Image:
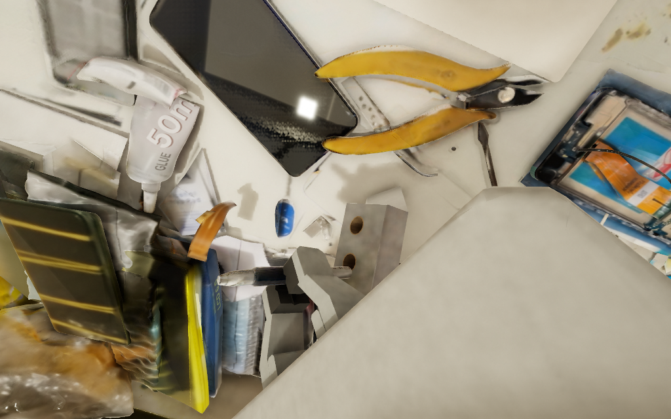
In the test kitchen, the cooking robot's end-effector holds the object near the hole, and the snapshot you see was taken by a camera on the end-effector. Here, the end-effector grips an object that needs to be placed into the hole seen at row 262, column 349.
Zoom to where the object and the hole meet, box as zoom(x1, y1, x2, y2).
zoom(310, 210, 410, 310)
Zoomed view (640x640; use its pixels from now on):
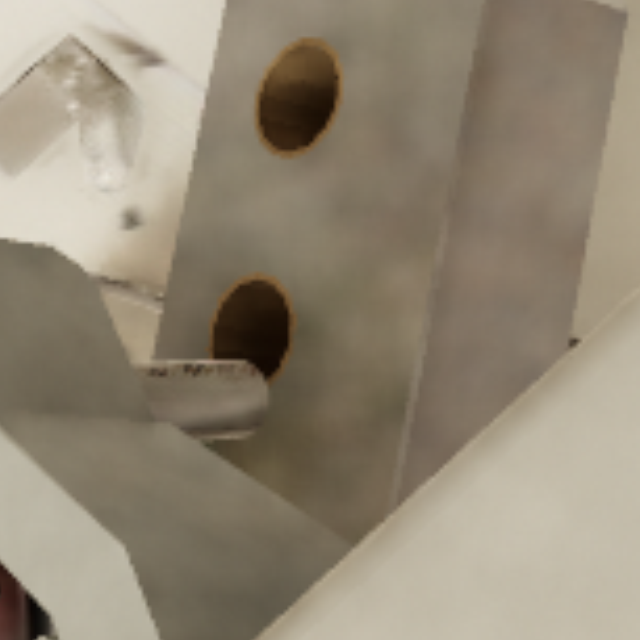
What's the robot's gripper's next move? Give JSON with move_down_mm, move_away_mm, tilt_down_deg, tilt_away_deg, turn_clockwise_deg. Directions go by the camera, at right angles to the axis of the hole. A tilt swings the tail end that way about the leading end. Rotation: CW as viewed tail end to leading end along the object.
{"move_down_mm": -6.6, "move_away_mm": 12.7, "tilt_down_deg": -6, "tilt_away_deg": 5, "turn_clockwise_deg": 0}
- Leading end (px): (247, 398)
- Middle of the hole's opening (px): (250, 334)
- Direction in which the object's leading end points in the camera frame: [0.70, 0.13, 0.70]
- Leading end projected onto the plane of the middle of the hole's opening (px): (326, 406)
